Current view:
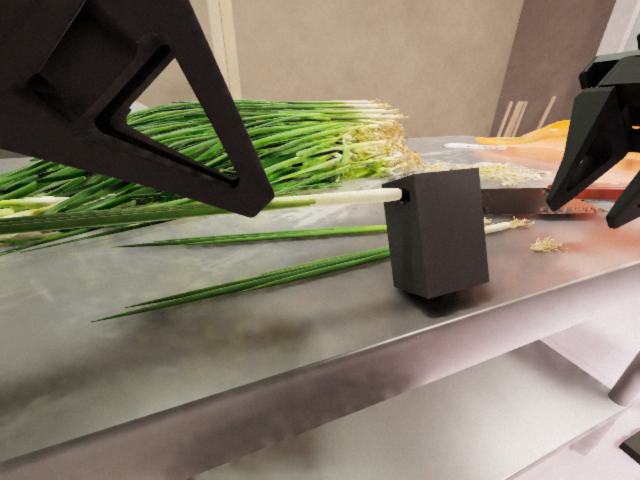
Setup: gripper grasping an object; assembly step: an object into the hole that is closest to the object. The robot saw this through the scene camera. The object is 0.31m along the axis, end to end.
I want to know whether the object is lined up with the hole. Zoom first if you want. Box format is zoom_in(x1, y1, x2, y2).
zoom_in(350, 140, 450, 240)
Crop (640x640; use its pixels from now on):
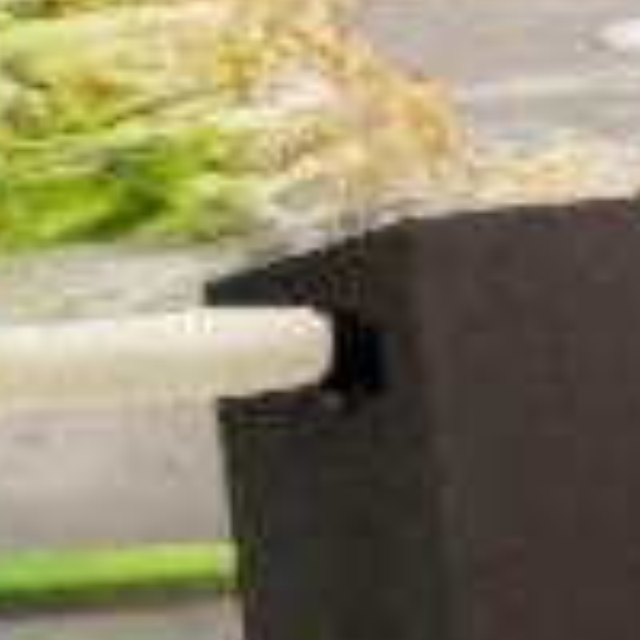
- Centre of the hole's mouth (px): (347, 364)
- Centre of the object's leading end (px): (327, 344)
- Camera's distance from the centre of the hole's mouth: 14.7 cm
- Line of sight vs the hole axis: 54 degrees
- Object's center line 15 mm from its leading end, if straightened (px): (163, 364)
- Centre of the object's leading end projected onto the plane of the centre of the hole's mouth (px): (353, 341)
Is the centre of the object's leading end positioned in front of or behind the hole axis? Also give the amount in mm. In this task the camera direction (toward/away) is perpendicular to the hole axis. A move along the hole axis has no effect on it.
1 mm in front
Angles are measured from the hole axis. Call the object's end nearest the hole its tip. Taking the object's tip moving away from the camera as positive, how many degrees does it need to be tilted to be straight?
3°
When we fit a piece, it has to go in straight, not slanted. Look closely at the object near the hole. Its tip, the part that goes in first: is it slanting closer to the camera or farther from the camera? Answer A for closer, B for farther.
A
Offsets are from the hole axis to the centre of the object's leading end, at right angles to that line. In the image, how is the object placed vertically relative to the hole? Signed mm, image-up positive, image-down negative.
+2 mm
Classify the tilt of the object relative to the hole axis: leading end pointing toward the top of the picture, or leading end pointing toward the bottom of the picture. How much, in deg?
2 degrees down
